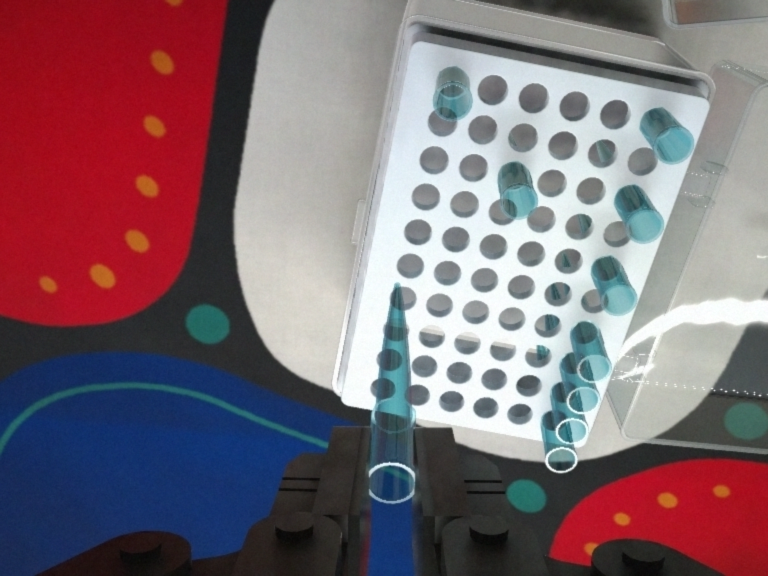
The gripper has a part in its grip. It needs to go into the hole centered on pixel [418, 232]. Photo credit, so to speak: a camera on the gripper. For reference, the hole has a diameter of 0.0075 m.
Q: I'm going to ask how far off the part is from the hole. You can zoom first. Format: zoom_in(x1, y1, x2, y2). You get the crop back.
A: zoom_in(320, 150, 530, 360)
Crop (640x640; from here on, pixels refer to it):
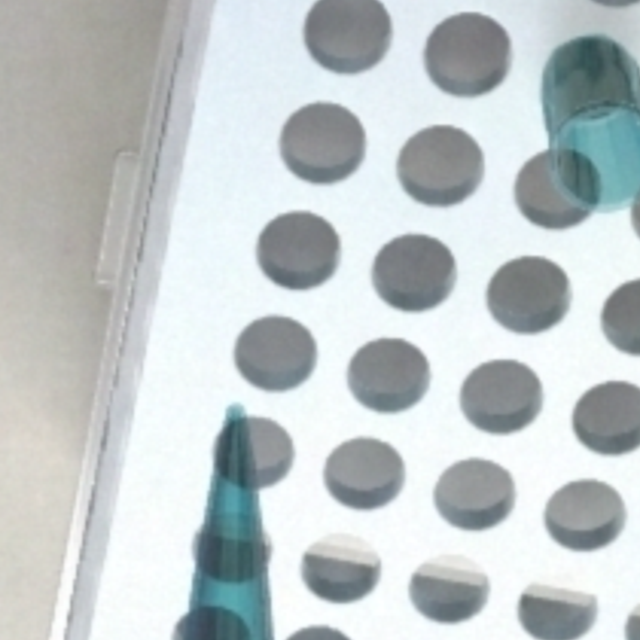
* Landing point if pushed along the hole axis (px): (249, 246)

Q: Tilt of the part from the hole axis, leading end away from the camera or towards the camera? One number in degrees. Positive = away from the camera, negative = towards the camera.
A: -0.8

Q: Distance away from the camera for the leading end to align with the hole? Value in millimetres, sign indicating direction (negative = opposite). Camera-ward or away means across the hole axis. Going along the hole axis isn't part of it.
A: 0
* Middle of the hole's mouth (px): (298, 250)
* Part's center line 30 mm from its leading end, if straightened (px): (219, 610)
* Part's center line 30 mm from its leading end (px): (229, 616)
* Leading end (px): (236, 411)
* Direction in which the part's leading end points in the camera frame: [0.03, -0.47, 0.88]
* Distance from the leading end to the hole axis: 4 mm
